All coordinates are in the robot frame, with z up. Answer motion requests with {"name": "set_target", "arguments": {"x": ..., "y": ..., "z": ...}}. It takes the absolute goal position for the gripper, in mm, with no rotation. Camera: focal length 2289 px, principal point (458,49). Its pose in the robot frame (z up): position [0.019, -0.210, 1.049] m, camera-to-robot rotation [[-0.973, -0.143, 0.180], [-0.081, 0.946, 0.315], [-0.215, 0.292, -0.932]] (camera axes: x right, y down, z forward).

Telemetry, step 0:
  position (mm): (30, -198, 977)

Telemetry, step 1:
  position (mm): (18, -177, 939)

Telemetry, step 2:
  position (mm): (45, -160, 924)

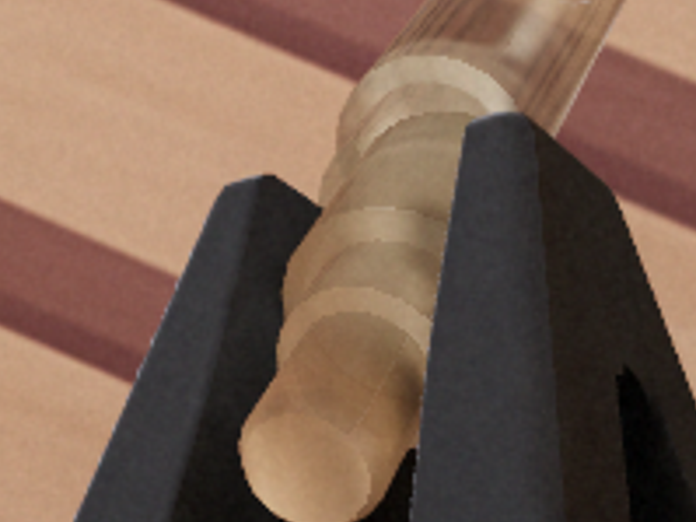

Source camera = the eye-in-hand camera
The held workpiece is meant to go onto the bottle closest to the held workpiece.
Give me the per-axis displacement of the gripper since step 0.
(15, 38, -53)
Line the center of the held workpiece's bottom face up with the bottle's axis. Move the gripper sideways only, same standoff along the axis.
{"name": "set_target", "arguments": {"x": 50, "y": -158, "z": 924}}
